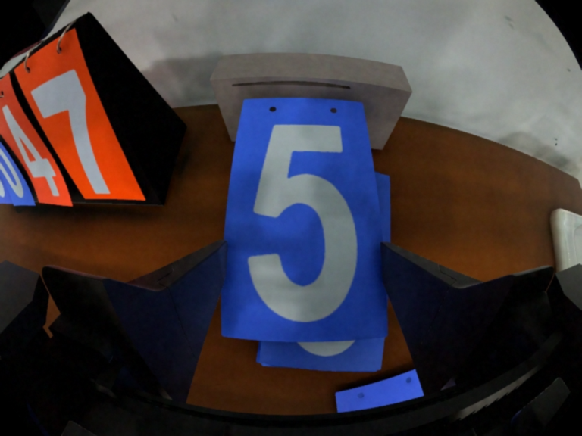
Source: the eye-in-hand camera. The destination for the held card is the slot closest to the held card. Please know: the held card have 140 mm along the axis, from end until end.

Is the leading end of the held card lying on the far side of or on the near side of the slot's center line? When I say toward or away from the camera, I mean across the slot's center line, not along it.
Far side
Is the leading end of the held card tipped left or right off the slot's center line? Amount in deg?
Left, 3 degrees
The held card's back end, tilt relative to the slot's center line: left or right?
Right
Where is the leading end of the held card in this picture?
[303, 97]
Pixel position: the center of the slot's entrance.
[290, 82]
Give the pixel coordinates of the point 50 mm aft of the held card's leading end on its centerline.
[305, 160]
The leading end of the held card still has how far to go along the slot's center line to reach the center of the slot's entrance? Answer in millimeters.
11.7 mm
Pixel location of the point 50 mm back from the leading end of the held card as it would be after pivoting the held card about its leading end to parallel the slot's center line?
[300, 159]
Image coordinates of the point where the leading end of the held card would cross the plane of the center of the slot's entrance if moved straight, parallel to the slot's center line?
[303, 86]
